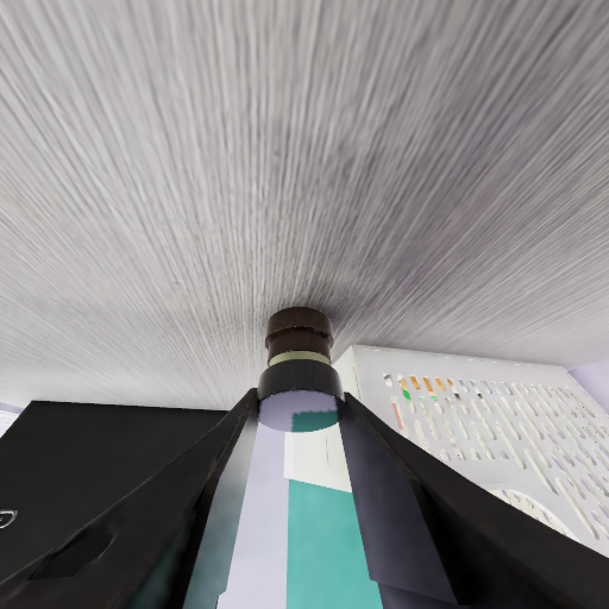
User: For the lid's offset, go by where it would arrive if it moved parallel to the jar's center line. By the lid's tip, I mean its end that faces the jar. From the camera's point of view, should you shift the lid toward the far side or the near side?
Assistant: The far side
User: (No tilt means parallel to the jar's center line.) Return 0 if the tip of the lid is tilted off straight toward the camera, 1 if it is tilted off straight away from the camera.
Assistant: 1
